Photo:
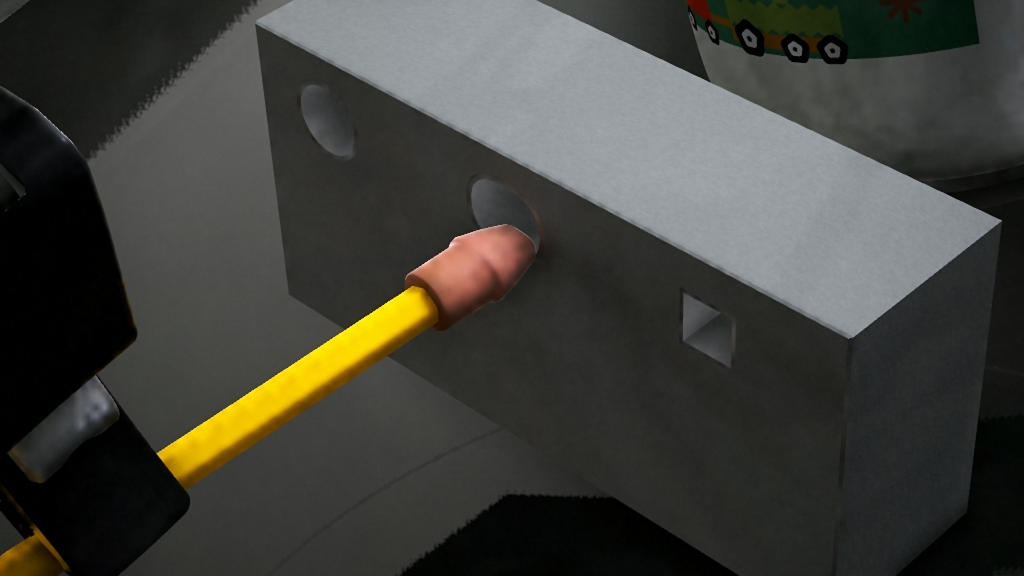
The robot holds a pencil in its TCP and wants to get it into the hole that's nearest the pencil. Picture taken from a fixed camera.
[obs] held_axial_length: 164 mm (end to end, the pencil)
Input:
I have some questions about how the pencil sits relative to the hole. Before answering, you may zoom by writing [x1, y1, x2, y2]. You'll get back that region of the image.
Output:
[280, 20, 680, 420]
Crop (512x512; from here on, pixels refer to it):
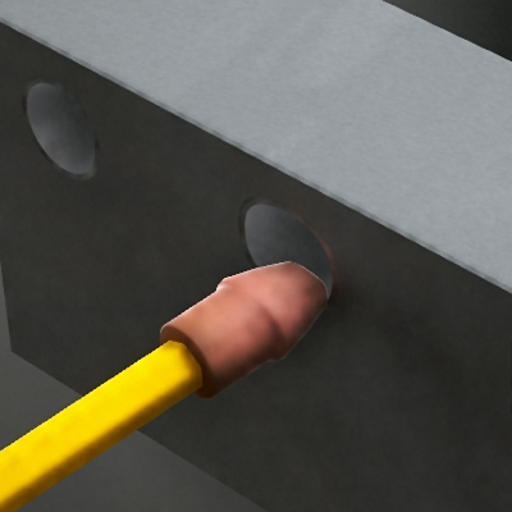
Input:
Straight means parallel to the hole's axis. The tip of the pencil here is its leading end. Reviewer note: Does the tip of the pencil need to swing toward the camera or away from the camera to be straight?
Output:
The tip needs to swing 7° away from the camera.
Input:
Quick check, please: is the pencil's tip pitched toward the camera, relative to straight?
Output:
Yes
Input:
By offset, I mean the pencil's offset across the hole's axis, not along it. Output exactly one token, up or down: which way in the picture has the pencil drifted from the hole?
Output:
down
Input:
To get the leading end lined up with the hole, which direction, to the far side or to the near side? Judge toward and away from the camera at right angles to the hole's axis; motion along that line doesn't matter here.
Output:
Far side
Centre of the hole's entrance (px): (288, 254)
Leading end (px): (310, 280)
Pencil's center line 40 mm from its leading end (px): (82, 431)
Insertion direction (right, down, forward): [0.69, -0.47, 0.55]
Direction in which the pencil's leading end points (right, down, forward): [0.75, -0.50, 0.44]
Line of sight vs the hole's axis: 56 degrees
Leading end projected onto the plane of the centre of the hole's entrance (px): (323, 272)
